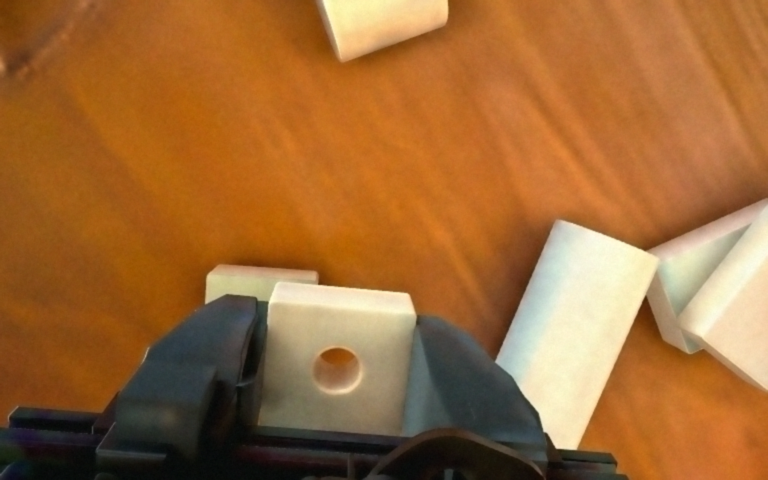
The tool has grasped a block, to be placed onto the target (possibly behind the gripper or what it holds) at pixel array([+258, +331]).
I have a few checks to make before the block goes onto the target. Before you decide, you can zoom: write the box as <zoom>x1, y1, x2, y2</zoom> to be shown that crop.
<zoom>110, 50, 540, 480</zoom>
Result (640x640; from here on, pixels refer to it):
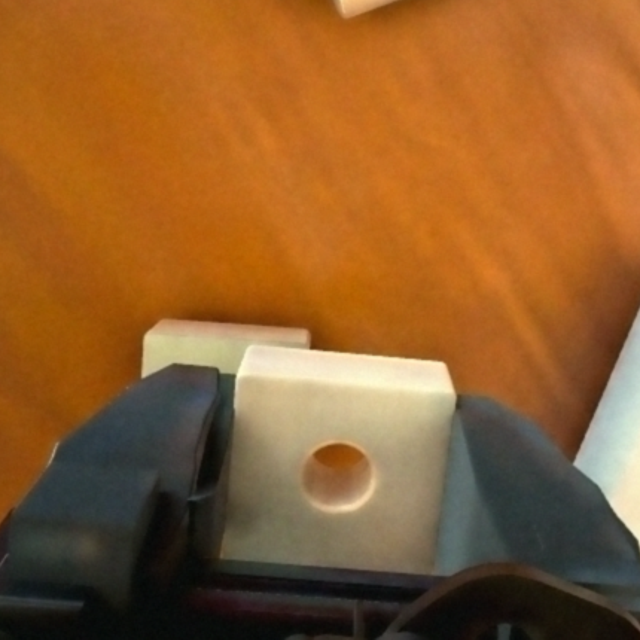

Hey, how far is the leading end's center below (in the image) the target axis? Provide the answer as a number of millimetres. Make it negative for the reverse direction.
-2.1

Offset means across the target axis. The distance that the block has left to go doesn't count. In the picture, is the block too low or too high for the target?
It's too high in the picture.

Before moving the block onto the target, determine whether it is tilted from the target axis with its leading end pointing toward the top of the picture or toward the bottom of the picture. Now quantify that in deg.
6° up

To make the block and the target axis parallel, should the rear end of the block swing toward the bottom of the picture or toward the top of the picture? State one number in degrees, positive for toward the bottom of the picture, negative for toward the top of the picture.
-6

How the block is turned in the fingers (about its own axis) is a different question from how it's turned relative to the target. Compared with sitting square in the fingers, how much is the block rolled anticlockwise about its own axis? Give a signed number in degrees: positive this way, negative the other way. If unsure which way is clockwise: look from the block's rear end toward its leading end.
0

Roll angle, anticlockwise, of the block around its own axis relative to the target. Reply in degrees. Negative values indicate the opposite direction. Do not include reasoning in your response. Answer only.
-1

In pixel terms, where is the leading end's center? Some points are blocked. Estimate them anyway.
[339, 440]

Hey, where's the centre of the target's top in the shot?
[221, 418]

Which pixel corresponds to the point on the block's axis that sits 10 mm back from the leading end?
[338, 466]

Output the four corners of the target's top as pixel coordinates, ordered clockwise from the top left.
[142, 330], [309, 342], [297, 503], [133, 494]

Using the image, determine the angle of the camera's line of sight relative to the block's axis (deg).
22

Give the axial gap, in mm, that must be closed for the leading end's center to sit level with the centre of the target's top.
22.9 mm

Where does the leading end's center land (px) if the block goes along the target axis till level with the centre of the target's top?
[338, 405]

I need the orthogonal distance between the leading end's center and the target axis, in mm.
21.3
